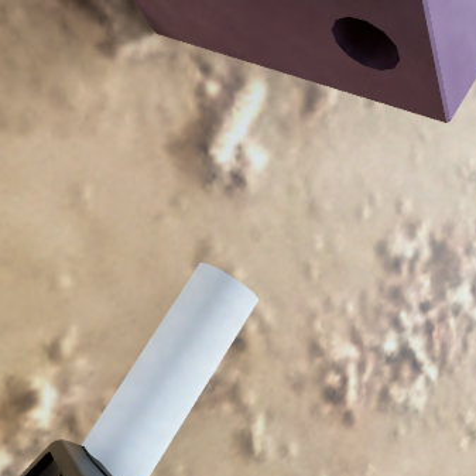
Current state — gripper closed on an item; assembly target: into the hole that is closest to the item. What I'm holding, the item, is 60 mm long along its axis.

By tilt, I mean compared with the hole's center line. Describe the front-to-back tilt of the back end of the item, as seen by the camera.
Leaning toward the camera
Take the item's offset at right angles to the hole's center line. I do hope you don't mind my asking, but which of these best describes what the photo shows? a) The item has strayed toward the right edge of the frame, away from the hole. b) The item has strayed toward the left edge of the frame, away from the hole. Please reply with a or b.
a
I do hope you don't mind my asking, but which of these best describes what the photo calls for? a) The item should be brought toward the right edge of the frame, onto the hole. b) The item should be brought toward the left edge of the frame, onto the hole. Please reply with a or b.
b
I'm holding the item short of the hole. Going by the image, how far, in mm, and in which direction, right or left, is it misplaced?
2 mm, right
